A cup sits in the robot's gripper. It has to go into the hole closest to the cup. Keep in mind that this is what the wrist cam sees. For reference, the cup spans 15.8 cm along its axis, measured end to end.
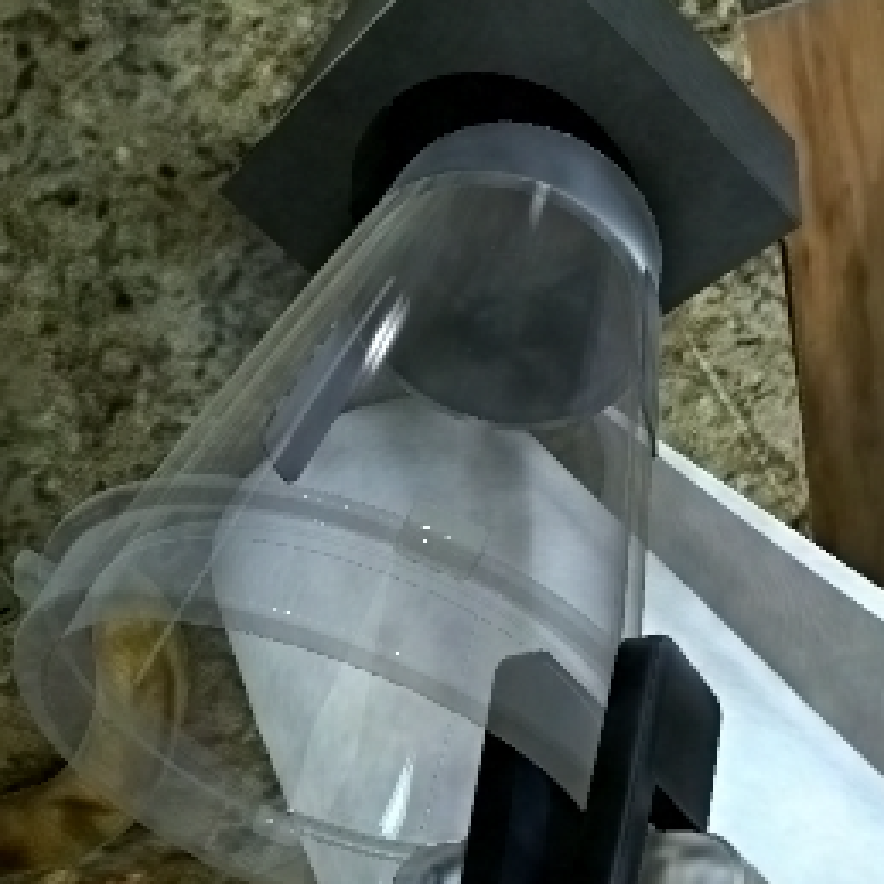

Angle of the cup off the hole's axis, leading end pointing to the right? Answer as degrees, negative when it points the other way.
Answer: 1.2
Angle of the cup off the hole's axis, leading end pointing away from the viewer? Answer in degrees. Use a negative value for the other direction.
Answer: 0.3
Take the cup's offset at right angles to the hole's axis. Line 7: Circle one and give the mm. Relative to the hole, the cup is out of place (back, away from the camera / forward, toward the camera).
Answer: Back, away from the camera, 4 mm
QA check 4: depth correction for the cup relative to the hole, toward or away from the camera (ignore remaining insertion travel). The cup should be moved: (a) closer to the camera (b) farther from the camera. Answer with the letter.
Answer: a
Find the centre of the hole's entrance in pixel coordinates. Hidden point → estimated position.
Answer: (490, 207)
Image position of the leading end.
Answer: (521, 246)
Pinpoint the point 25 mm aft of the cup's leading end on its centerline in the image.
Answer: (500, 301)
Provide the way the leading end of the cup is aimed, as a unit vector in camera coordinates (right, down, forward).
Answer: [0.19, -0.58, 0.79]
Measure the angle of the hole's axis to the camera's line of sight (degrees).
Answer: 33.1
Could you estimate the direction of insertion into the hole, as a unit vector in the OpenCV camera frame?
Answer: [0.18, -0.59, 0.79]
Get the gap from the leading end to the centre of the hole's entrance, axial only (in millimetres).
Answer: 6
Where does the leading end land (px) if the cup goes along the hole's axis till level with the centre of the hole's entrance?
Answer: (526, 233)
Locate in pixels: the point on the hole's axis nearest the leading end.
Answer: (484, 219)
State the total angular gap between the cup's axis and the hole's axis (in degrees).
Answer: 1.2
